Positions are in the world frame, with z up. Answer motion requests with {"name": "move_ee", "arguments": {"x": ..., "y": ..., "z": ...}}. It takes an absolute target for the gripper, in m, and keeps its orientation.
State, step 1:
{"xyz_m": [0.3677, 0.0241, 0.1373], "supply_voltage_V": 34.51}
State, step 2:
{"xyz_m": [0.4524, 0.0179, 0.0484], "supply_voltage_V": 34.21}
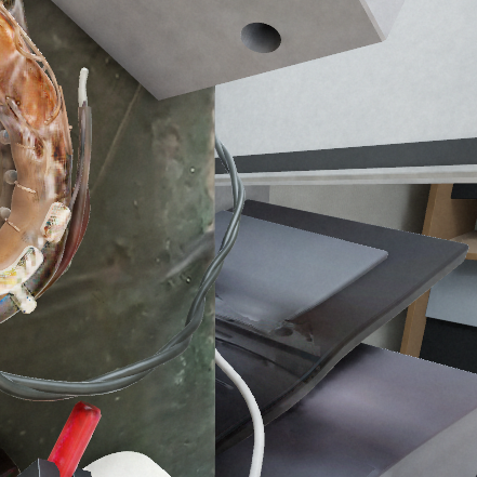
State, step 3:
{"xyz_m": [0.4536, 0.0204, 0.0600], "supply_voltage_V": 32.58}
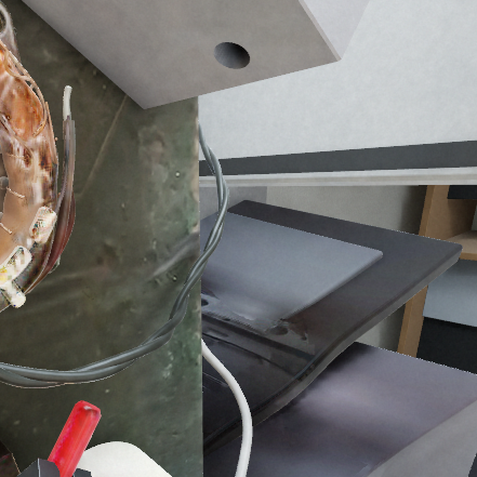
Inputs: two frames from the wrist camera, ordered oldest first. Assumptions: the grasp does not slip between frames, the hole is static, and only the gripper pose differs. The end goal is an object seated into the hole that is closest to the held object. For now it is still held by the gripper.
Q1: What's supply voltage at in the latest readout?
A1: 32.58 V
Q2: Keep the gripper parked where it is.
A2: {"name": "move_ee", "arguments": {"x": 0.4536, "y": 0.0204, "z": 0.0600}}
